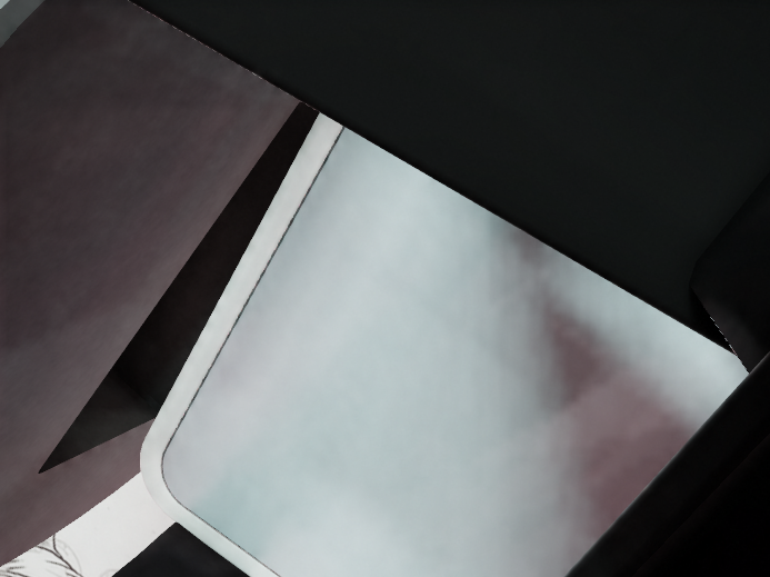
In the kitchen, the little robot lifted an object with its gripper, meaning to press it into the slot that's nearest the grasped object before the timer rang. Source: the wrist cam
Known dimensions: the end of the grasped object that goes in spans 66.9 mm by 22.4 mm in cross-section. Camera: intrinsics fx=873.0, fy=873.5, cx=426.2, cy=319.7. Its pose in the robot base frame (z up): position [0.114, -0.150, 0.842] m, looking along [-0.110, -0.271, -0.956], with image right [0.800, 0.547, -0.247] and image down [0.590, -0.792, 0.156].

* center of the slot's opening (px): [258, 232]
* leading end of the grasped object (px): [277, 246]
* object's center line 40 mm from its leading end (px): [555, 442]
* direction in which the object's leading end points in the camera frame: [-0.82, -0.57, 0.06]
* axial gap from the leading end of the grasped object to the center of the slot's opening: 3 mm
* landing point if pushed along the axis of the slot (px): [256, 228]
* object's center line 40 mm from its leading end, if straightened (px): [533, 471]

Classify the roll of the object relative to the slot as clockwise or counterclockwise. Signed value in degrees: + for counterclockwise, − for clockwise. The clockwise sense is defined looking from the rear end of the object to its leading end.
7

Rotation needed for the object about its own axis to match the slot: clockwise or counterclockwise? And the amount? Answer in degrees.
clockwise, 7°

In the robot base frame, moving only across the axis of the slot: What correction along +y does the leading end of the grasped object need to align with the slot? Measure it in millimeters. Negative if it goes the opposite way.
-1

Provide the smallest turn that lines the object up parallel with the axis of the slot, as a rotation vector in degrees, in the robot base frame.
[0, -3, -5]

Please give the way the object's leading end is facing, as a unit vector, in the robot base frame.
[-1.00, -0.01, 0.05]

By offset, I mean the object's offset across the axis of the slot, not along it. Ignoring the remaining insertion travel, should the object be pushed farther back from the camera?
Yes.

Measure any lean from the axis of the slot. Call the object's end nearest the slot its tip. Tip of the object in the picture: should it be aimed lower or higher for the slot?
higher

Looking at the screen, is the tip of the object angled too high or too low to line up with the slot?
Too low

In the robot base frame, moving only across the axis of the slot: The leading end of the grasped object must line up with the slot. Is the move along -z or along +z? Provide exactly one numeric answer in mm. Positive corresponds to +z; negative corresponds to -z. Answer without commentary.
-1

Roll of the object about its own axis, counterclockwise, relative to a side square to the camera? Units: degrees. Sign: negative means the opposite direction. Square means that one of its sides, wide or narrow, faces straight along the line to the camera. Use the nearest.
25

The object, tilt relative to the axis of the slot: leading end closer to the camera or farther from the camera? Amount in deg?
closer, 1°
